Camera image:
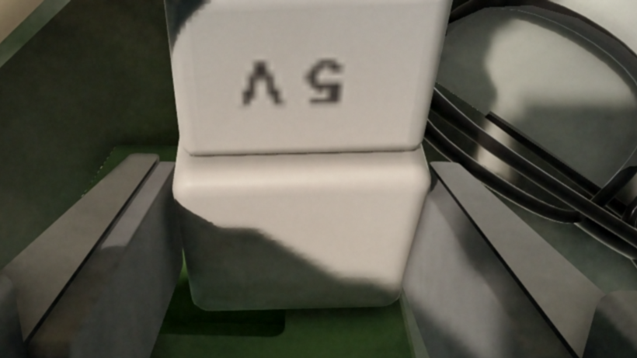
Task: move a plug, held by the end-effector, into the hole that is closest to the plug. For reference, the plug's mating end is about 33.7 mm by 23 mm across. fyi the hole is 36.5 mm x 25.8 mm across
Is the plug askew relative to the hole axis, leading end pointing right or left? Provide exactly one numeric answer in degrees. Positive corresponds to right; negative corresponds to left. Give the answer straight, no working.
2
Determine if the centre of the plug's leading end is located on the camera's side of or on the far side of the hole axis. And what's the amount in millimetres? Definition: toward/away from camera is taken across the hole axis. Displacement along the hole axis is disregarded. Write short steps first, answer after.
Leading end at (293,257), hole at (182,283)
Gap along the axis ≈ 3.9 mm
Pushed straight in, it lands at (293,276)
Its miss has a component of 2.1 px away from the camera
Scale that way ≈ 3.43 px/mm
Offset = 2.1 / 3.43 = 0.6 mm
Answer: far side, 0.6 mm
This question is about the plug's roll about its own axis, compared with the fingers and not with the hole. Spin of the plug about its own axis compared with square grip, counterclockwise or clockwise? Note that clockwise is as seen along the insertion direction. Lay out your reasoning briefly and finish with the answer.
Across its leading end, its midline runs from (200,260) to (386,255)
Square in the fingers, that would run from (200,256) to (387,258)
So it's rolled about 3° counterclockwise
Answer: counterclockwise
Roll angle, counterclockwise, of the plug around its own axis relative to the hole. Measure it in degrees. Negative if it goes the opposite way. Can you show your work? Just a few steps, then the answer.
Across its leading end, its midline runs from (200,260) to (386,255)
Matched to the hole, that would run from (200,255) to (387,259)
So it's rolled about 3° counterclockwise
Answer: 3
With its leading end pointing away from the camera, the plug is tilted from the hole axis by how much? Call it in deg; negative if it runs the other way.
16
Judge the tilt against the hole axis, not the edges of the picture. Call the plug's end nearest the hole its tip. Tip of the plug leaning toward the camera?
No
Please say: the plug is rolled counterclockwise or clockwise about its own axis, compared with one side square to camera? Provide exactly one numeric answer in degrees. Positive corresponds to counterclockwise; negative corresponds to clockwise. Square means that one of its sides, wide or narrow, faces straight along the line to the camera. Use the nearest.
3
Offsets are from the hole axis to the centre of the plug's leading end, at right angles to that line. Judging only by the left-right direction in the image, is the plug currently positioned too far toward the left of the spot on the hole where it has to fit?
No
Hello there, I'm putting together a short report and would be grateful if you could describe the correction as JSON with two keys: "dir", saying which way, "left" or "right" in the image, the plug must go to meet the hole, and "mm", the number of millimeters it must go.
{"dir": "left", "mm": 19.5}
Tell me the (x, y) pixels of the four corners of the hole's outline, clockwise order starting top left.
(100,240), (288,244), (285,337), (51,330)
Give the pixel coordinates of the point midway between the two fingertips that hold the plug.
(291,218)
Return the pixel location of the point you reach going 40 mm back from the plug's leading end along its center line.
(296,53)
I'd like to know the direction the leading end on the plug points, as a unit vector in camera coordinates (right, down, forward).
[0.01, 0.67, 0.74]
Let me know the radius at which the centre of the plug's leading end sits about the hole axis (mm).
19.5 mm
